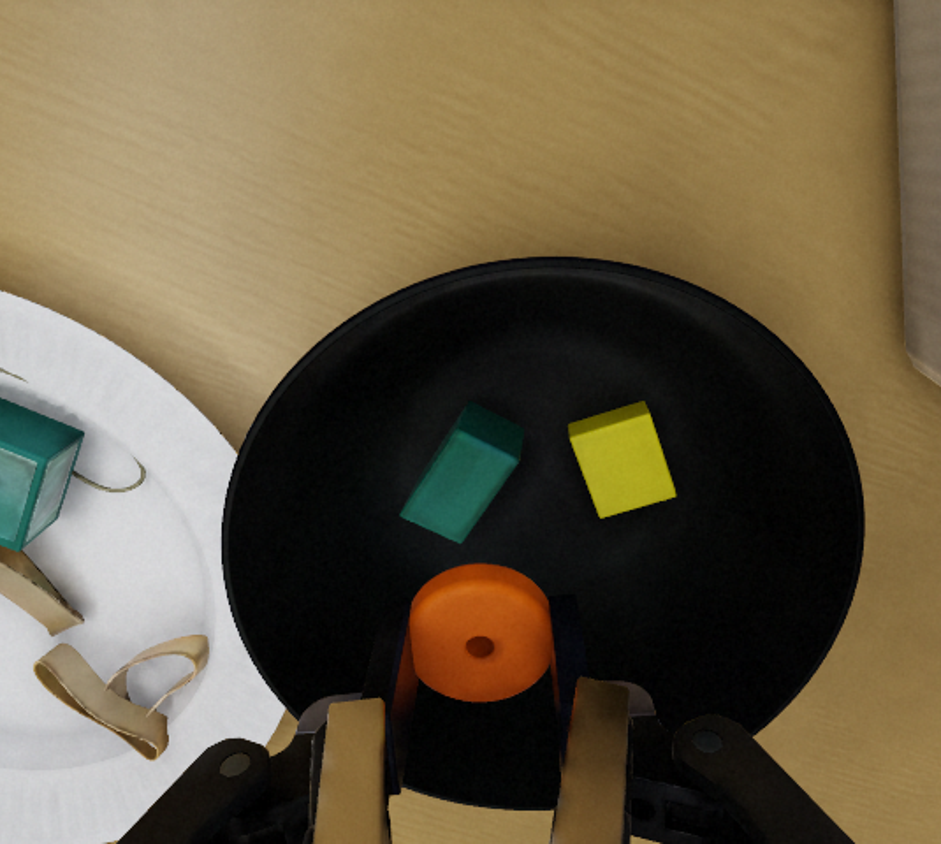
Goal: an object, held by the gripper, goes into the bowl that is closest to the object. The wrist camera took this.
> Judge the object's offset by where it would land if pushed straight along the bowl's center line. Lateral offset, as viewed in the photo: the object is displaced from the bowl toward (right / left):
Left
